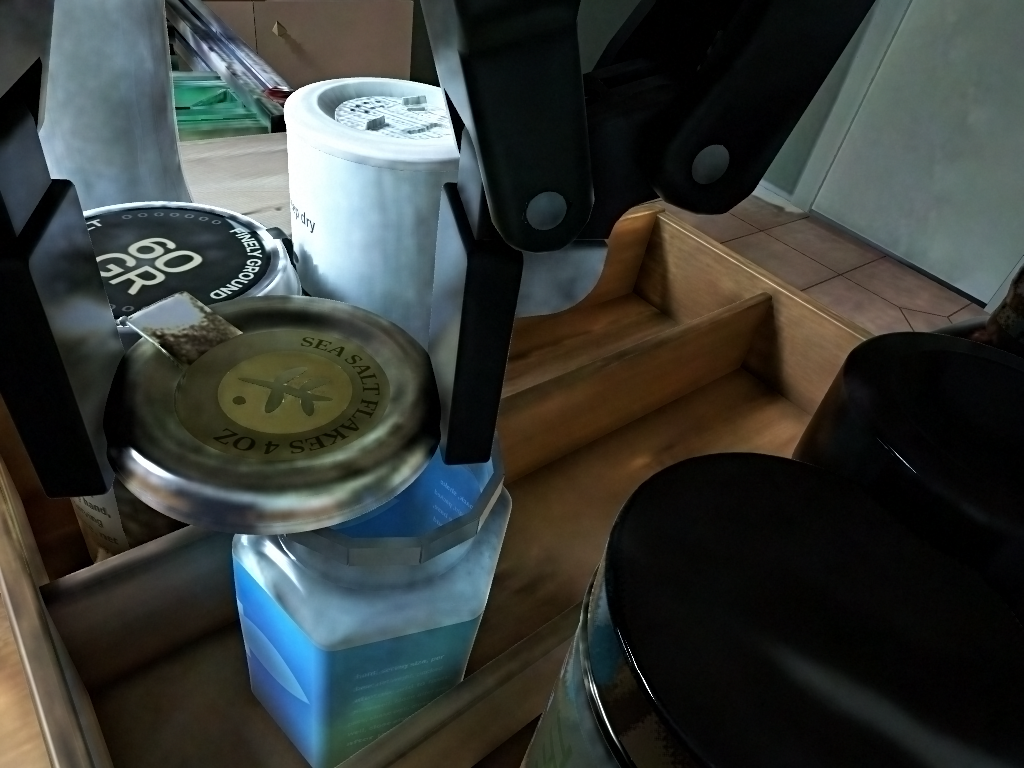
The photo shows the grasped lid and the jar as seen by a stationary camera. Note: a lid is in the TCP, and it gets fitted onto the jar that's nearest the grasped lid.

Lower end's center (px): x=285, y=409
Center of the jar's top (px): x=385, y=449
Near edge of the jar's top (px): x=392, y=550
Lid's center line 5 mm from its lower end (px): x=284, y=384
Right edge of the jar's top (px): x=503, y=446
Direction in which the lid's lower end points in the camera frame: [-0.16, 0.77, 0.62]
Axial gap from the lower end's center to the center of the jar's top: 13.1 mm
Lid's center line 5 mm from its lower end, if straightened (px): x=283, y=384
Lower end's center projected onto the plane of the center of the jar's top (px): x=289, y=467
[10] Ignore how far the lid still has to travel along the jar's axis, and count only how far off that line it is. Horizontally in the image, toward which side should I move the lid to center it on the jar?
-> The right.
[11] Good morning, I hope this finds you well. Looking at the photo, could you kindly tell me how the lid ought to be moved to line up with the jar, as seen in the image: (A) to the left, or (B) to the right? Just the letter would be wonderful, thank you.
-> B
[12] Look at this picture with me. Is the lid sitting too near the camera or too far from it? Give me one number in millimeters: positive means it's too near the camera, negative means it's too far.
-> +3.5 mm
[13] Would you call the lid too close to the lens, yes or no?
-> Yes
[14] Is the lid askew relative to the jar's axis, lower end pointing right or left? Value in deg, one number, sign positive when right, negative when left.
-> -1
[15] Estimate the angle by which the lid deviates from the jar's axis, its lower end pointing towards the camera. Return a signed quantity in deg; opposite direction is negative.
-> +1
